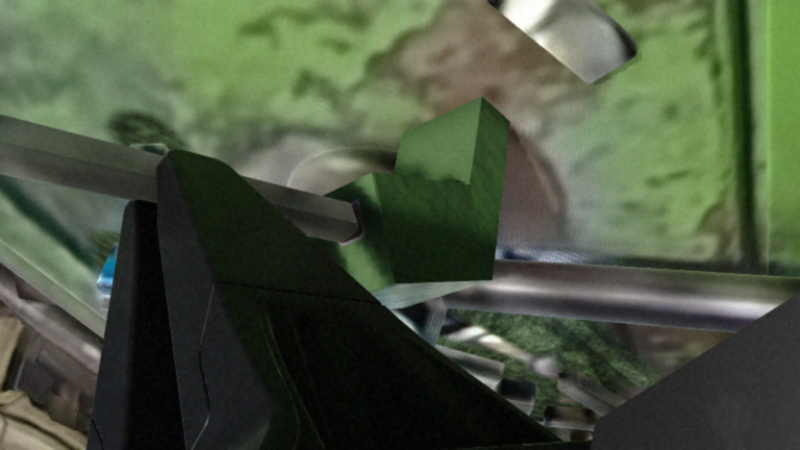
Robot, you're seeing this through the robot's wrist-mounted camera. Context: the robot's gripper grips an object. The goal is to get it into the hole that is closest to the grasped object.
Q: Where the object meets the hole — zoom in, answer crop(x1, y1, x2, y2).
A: crop(260, 160, 390, 290)
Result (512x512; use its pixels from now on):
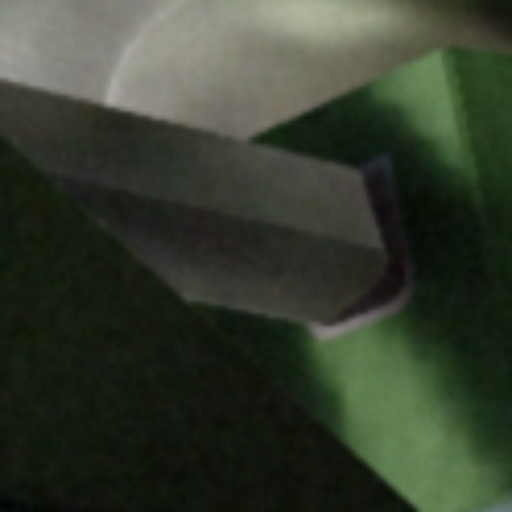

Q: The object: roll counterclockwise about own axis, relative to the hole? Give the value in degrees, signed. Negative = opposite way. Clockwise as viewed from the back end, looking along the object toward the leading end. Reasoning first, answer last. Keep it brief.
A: Across its leading end, its midline runs from (332,204) to (362,305)
Matched to the hole, that would run from (341,198) to (352,311)
So it's rolled about 14° counterclockwise
Answer: 14

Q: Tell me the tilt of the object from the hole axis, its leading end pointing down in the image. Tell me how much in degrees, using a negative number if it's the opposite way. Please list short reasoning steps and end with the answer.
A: Leading end at (347,254)
10 mm back along its center line: (190,219)
If it were straight, that would be at (199,247)
The difference has a component of 27.3 px up in the image
At about 21.47 px/mm, that's 27.3 / 21.47 = 1.3 mm
Its back end leans asin(1.3 / 10) = 7° that way, so its leading end points down in the image
Answer: 7

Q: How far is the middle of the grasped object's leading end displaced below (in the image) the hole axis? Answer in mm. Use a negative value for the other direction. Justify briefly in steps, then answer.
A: Leading end at (347,254), hole at (348,251)
Gap along the axis ≈ 1.9 mm
Pushed straight in, it lands at (373,256)
Its miss has a component of 3.8 px down in the image
Scale that way ≈ 20.14 px/mm
Offset = 3.8 / 20.14 = 0.2 mm
Answer: 0.2

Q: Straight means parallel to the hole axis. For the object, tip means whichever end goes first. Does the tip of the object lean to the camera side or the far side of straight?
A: It leans to the camera side, by 5°.

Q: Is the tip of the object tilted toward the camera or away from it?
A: toward
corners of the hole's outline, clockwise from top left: (288,208), (383,166), (409,295), (313,333)
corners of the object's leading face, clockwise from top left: (294,236), (371,172), (402,274), (323,337)
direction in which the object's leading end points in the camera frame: [0.68, 0.16, 0.71]
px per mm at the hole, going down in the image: 20.1
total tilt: 9°
